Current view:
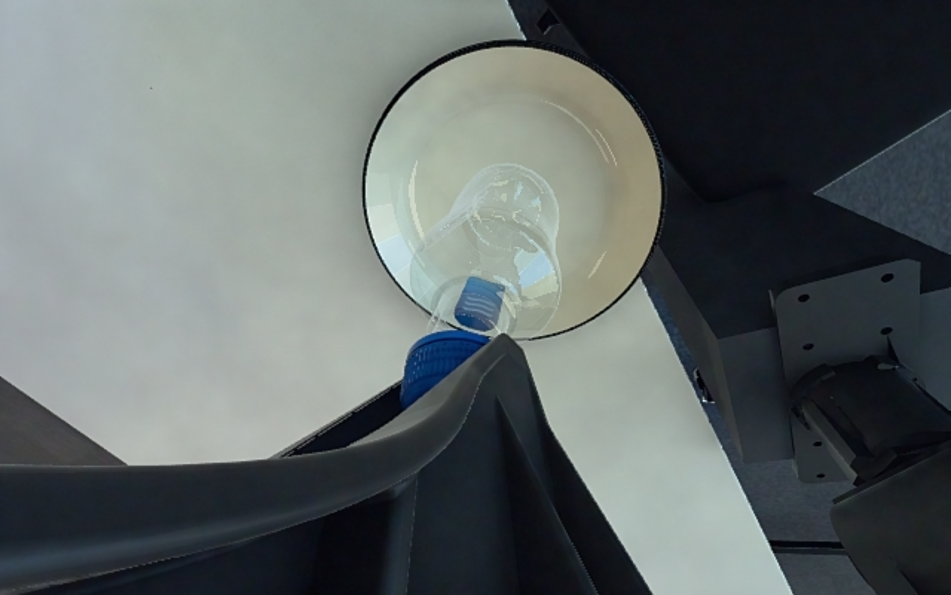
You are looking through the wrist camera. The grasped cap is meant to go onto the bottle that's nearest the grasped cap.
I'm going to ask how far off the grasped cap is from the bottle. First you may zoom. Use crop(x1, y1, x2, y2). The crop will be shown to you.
crop(360, 260, 540, 440)
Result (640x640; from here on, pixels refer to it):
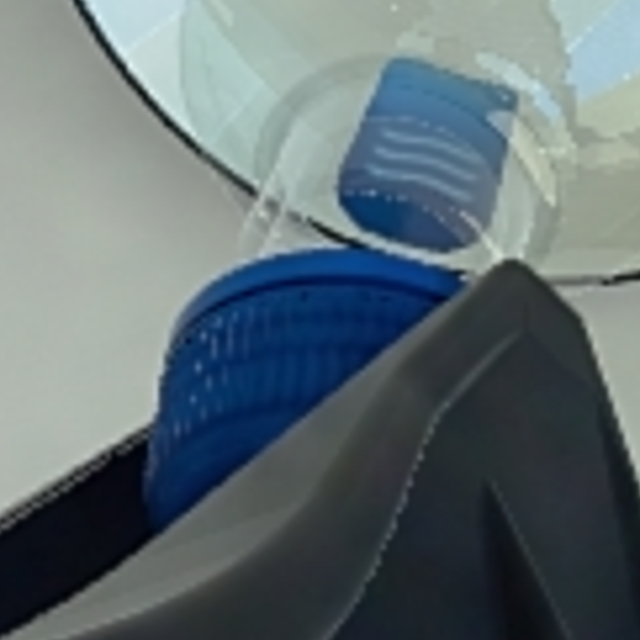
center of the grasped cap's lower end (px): [346, 366]
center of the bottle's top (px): [370, 292]
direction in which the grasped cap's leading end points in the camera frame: [0.02, -0.68, 0.73]
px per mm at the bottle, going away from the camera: 8.3
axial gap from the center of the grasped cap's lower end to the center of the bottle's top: 7.2 mm
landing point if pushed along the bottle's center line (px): [363, 315]
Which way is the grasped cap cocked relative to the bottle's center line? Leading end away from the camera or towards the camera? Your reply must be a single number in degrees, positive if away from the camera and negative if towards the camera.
-9
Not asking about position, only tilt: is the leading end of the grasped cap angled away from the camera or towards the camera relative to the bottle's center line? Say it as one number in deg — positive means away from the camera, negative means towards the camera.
-9
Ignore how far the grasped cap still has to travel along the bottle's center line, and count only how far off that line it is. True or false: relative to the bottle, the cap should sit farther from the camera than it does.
False
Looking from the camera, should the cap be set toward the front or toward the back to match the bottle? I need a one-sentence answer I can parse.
It should be set toward the front.
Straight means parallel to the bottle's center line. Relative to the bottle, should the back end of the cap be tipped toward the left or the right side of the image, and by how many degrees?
Toward the left side, 12 degrees
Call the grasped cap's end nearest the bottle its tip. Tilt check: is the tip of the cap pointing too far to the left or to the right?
left
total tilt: 15°
